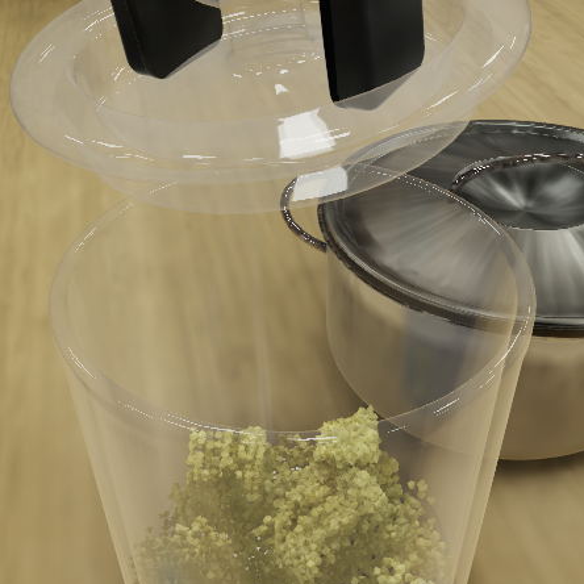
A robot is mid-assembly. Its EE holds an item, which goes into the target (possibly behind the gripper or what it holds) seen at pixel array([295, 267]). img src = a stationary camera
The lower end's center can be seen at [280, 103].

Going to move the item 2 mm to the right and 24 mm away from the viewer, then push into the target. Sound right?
Not yet. That move goes the wrong way. Swing the item's top 8° to the right and 3° away from the viewer, pivoting on its lower end. Move the item 2 mm to the right and 24 mm toward the viewer. Then guide it straight in.
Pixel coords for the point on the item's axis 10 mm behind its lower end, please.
[271, 52]
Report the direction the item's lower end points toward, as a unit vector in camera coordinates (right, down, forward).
[0.12, 0.74, 0.66]
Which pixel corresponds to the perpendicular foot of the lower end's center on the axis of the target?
[294, 164]
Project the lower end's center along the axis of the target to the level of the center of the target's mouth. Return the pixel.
[282, 199]
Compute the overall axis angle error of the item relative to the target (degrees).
9
